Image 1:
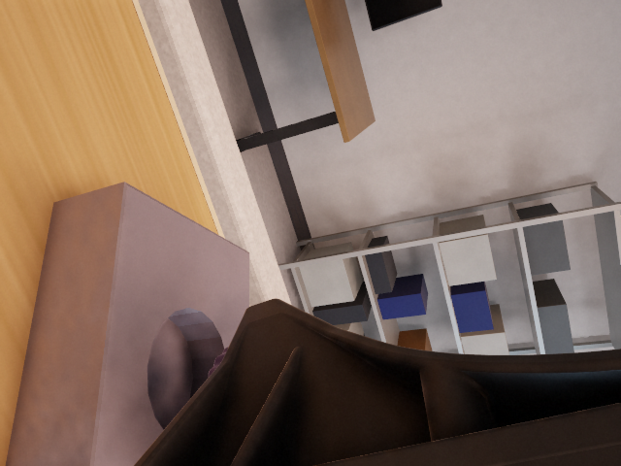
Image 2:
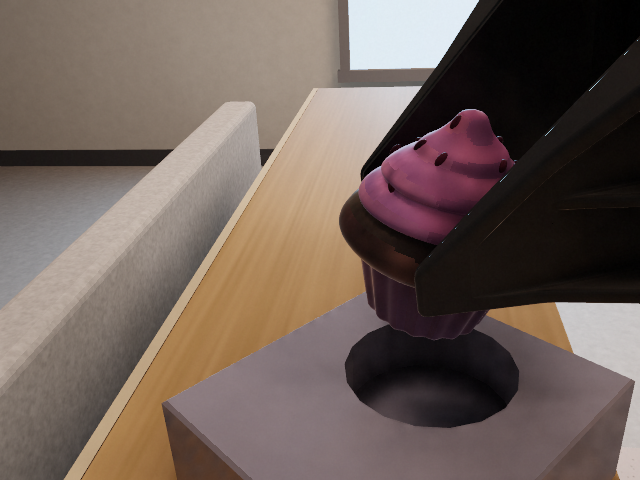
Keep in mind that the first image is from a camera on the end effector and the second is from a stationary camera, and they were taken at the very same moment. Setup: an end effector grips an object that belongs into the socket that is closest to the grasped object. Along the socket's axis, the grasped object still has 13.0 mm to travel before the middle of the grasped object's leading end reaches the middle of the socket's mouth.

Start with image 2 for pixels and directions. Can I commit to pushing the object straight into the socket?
No. Tilt the object's rear end 10° left and 2° farther from the camera, pivoting on its leading end. Move the object 2.6 mm right and 10.3 mm closer to the camera. Then slide it straight in.
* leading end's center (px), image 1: (234, 389)
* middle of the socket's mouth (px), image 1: (192, 372)
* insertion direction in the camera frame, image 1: [-0.92, 0.19, 0.35]
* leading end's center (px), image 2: (422, 305)
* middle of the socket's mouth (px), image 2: (430, 367)
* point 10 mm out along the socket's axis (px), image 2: (431, 336)
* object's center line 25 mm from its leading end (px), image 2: (441, 227)
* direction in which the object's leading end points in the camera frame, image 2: [-0.12, 0.86, 0.50]
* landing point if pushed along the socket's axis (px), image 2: (421, 344)
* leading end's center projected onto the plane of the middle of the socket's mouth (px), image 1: (205, 391)
